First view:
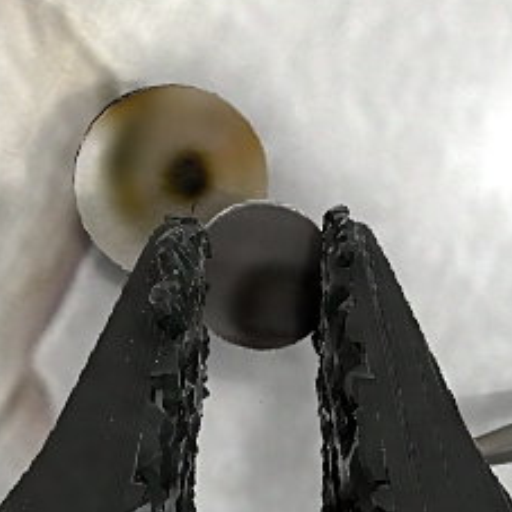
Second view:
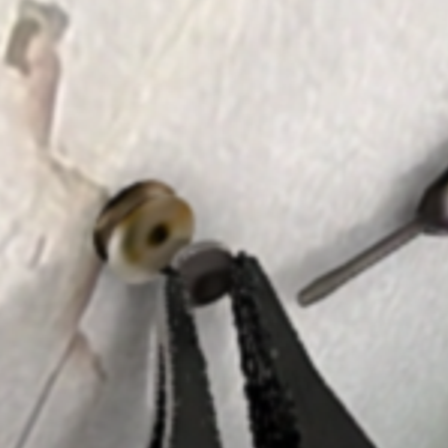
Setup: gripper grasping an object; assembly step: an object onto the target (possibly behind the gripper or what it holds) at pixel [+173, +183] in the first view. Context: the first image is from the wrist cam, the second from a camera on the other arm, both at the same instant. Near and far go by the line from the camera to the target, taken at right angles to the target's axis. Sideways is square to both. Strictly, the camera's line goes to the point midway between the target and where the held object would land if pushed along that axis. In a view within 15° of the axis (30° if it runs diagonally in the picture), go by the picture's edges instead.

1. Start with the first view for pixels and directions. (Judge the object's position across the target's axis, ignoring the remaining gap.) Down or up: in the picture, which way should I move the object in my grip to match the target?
up
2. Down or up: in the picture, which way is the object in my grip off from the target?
down
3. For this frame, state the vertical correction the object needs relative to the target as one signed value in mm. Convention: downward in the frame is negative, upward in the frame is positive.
+9.9 mm
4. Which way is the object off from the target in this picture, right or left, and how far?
Right, 9.6 mm
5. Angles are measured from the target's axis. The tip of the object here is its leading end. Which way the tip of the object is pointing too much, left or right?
It points too much to the right.
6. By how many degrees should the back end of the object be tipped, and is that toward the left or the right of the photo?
14°, toward the right.
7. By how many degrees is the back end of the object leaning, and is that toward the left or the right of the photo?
14°, toward the left.
